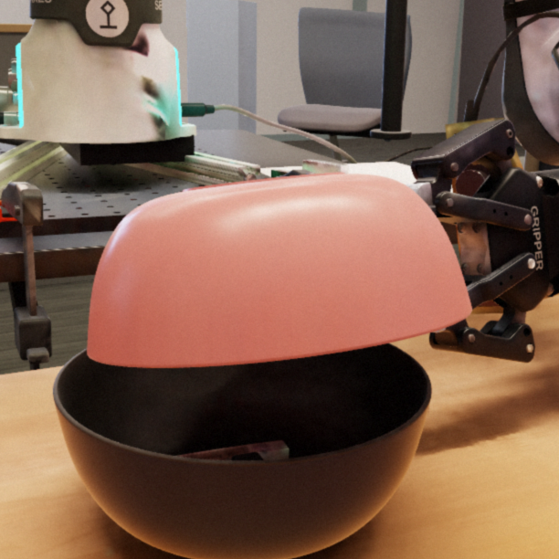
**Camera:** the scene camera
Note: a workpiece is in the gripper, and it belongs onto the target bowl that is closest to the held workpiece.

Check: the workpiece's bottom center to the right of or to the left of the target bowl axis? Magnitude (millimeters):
Right, 16.0 mm

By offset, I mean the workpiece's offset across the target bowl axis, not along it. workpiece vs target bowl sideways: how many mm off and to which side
16.0 mm, right

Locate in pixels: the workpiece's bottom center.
(280, 327)

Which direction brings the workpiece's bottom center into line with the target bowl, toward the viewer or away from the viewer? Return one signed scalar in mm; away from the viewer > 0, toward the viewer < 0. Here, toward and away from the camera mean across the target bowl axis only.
2.5

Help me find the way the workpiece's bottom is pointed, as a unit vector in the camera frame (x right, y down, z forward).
[0.11, 0.99, 0.06]

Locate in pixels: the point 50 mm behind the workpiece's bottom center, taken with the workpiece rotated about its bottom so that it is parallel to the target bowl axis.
(281, 218)

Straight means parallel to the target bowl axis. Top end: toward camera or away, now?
away

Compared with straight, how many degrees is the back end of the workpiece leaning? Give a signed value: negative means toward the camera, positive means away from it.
+11.3°

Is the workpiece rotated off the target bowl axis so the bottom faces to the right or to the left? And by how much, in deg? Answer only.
Right, 6.9°

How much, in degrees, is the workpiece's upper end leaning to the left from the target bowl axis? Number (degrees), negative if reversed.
6.9

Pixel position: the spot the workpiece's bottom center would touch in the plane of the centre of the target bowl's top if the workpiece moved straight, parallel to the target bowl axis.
(279, 376)

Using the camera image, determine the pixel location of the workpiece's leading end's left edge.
(90, 349)

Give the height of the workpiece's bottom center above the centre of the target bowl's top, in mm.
23.4 mm

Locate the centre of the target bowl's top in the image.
(244, 374)

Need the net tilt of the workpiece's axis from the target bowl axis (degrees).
13.2°
